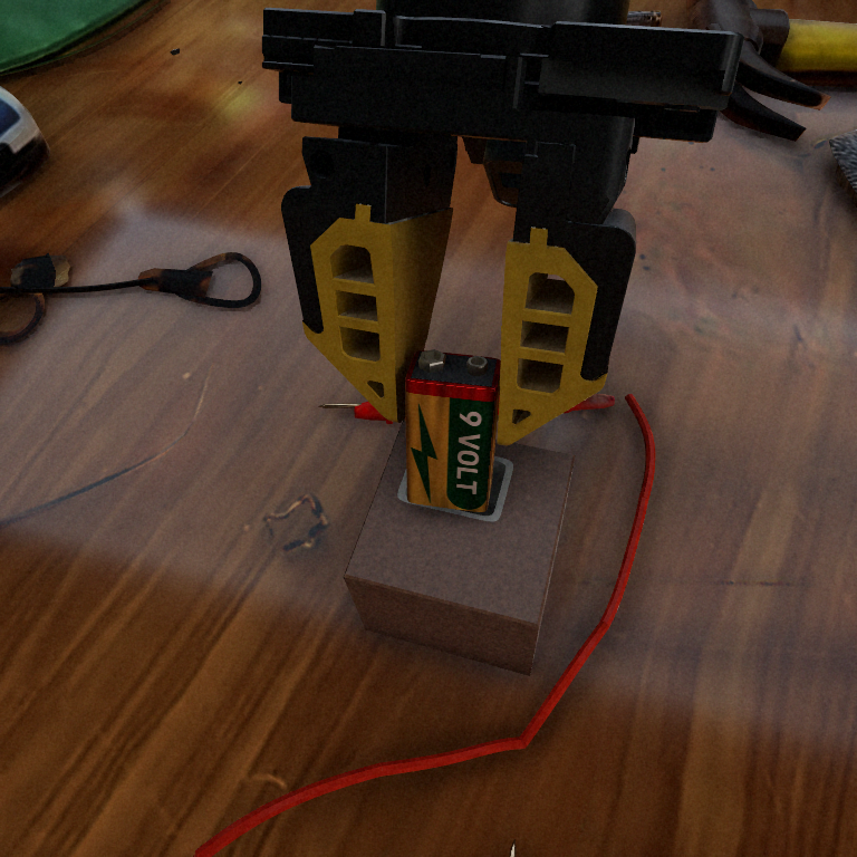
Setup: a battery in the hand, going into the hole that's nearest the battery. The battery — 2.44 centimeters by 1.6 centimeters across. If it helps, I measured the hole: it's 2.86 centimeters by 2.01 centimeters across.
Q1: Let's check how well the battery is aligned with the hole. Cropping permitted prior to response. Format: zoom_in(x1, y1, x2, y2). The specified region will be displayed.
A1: zoom_in(290, 290, 640, 640)
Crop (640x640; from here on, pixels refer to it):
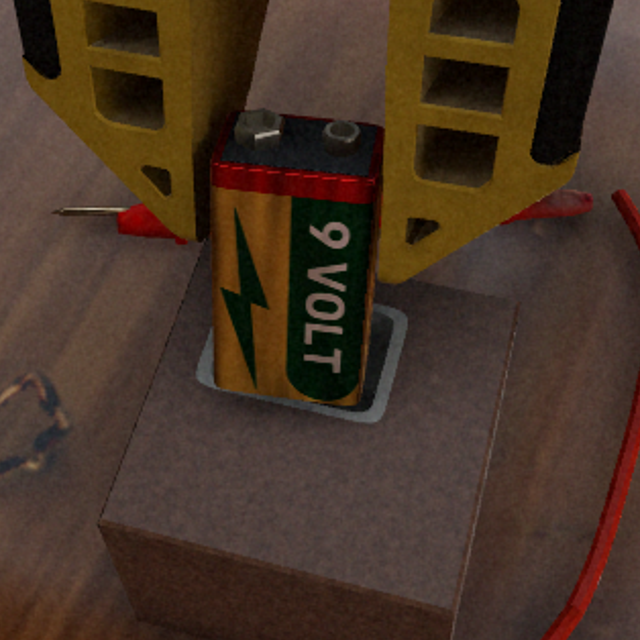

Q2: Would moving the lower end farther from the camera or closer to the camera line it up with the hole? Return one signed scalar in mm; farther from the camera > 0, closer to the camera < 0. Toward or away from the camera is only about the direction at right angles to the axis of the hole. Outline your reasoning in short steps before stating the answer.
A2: Lower end at (292, 367), hole at (302, 346)
Gap along the axis ≈ 3.3 mm
Pushed straight in, it lands at (292, 377)
Its miss has a component of 29.5 px closer to the camera
Scale that way ≈ 5.1 px/mm
Offset = 29.5 / 5.1 = 5.8 mm
So: 5.8

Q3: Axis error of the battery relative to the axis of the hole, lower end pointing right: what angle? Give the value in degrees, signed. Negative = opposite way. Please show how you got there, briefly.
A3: Lower end at (292, 367)
30 mm back along its center line: (297, 226)
If it were straight, that would be at (283, 267)
The difference has a component of 16.8 px right
At about 6.64 px/mm, that's 16.8 / 6.64 = 2.5 mm
Its top leans asin(2.5 / 30) = 5° that way, so its lower end points left
So: -5

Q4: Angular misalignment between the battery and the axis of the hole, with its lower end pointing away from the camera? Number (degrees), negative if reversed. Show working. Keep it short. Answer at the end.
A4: Lower end at (292, 367)
30 mm back along its center line: (297, 226)
If it were straight, that would be at (283, 267)
The difference has a component of 45.2 px farther from the camera
At about 5.44 px/mm, that's 45.2 / 5.44 = 8.3 mm
Its top leans asin(8.3 / 30) = 16° that way, so its lower end points closer to the camera
So: -16

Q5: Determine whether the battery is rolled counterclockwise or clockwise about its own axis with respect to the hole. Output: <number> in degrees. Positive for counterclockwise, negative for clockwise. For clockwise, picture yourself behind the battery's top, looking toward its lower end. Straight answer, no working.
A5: 7

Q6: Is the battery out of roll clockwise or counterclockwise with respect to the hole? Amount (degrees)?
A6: 7° counterclockwise

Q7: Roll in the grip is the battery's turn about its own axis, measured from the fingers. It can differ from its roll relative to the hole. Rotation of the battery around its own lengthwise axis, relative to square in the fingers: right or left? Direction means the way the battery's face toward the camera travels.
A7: Right
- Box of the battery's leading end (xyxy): [211, 326, 369, 411]
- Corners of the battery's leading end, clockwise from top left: (229, 326), (369, 344), (359, 411), (211, 391)
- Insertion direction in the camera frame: [0.07, 0.57, 0.82]
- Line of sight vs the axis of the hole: 30°
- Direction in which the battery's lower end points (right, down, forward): [-0.01, 0.78, 0.63]
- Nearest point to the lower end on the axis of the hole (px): (302, 337)
